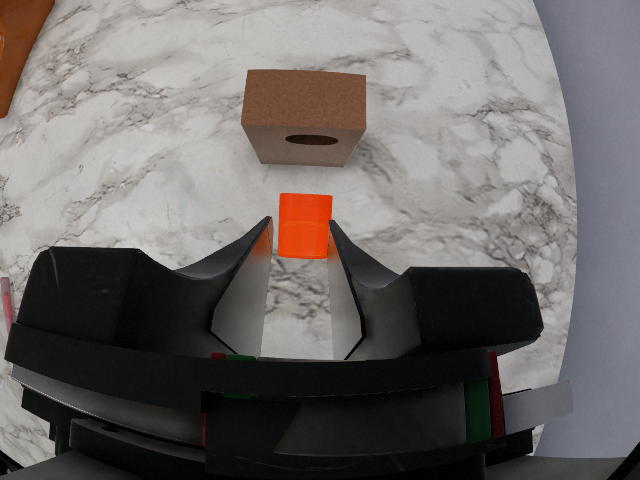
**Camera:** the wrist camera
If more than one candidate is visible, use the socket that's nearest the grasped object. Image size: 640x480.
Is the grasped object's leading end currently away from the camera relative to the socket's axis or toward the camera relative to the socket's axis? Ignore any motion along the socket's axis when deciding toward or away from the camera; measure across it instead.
toward
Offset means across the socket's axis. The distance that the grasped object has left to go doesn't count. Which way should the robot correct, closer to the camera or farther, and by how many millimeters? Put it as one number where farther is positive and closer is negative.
+4.5 mm
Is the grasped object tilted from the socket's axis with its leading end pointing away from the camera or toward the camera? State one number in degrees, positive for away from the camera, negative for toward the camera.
-6
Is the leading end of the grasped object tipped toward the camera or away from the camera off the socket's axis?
toward
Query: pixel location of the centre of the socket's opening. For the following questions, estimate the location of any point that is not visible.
(311, 140)
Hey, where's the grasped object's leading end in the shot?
(306, 194)
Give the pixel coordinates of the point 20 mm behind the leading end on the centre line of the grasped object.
(304, 234)
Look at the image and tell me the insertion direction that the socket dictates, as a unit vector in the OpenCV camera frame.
[0.04, -1.00, 0.01]
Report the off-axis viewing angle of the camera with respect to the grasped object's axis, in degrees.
88
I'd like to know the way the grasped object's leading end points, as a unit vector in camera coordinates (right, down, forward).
[0.05, -0.99, -0.11]
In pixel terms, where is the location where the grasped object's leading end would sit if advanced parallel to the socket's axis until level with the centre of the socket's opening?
(308, 137)
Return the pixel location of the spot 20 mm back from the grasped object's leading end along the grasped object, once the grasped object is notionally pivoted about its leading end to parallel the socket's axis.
(304, 235)
